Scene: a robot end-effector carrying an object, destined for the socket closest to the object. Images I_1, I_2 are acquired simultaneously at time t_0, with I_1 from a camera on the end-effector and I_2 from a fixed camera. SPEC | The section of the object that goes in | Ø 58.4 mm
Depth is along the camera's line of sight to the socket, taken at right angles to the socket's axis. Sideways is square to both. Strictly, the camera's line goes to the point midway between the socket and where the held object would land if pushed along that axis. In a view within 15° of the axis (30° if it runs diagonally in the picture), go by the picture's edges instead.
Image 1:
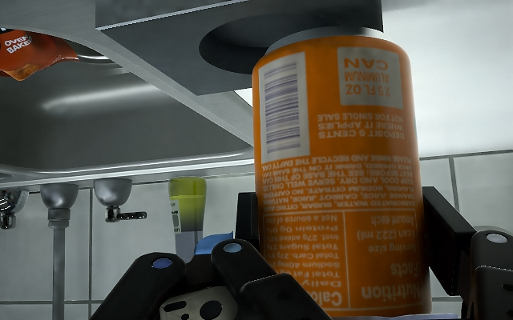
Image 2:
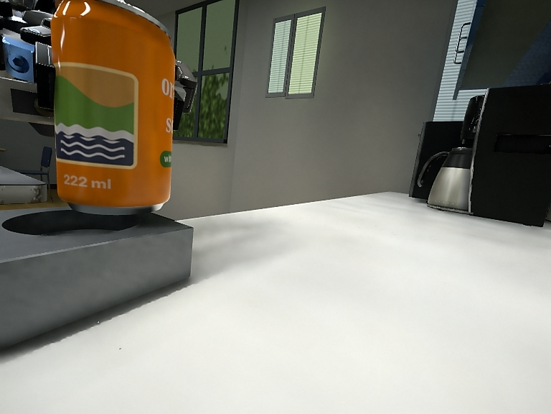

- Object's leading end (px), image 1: [328, 53]
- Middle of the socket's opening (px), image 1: [273, 48]
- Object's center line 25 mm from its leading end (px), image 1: [331, 117]
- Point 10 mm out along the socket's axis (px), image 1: [274, 72]
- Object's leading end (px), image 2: [119, 206]
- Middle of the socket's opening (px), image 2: [80, 220]
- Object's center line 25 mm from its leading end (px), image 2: [119, 166]
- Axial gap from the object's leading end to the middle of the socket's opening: 6 mm
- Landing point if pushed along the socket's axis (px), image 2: [119, 215]
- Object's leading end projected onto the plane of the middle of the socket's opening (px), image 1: [326, 38]
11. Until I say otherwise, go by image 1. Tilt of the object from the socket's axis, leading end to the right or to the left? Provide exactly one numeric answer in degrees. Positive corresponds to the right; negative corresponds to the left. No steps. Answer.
+1
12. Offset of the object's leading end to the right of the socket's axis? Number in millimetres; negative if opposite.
+21
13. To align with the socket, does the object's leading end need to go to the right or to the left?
Left
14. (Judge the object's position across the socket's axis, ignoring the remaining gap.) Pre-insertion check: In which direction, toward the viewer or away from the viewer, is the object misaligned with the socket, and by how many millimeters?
Toward the viewer, 5 mm
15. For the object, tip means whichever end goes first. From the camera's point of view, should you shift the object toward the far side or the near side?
The far side
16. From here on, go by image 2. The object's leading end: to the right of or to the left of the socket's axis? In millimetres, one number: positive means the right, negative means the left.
+19
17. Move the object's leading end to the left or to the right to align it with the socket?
Left
